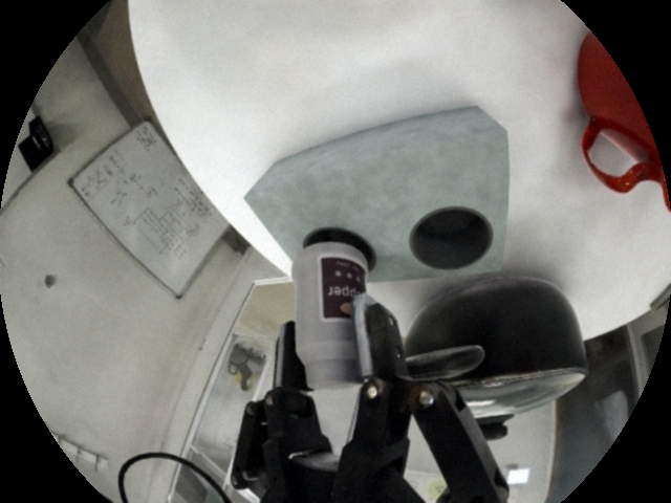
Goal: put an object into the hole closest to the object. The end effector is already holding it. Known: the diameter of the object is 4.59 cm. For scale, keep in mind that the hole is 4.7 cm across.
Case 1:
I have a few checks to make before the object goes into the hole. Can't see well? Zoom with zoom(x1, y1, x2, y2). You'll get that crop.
zoom(180, 140, 490, 450)
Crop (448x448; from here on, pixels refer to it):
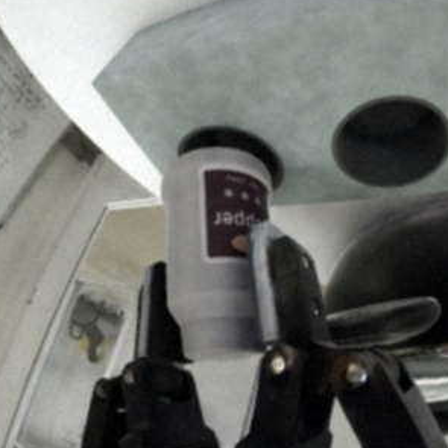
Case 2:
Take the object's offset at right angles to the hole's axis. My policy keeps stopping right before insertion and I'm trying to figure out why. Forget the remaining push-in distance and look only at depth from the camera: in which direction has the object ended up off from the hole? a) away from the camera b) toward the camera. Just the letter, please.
b
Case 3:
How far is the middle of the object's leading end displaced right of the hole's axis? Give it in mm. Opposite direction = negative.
-3.5
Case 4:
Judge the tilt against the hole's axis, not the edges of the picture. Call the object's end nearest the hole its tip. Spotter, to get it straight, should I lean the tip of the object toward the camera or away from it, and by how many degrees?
Toward the camera, 3°
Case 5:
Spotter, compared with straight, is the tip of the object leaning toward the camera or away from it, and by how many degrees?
Away from the camera, 3°
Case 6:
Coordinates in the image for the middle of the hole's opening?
(229, 166)
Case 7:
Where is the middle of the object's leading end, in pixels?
(216, 183)
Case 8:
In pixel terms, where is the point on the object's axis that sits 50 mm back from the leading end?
(220, 300)
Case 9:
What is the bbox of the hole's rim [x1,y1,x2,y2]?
[181, 129, 279, 197]
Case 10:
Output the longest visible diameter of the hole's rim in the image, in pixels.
101 px
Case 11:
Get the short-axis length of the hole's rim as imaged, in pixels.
64 px
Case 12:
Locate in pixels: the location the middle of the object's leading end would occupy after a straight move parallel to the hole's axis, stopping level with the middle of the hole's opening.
(225, 155)
